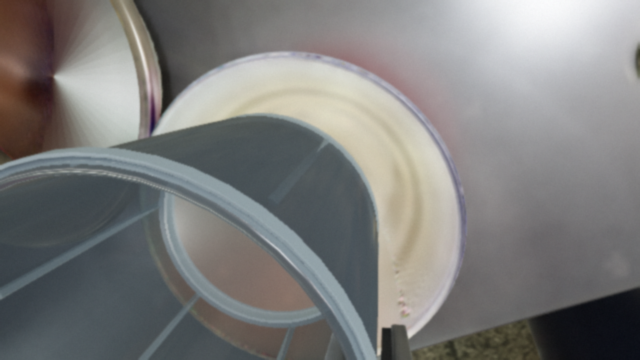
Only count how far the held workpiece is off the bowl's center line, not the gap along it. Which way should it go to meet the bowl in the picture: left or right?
Right

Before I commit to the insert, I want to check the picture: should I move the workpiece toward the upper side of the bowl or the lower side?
Move it toward the lower side in the picture.

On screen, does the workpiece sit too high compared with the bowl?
Yes
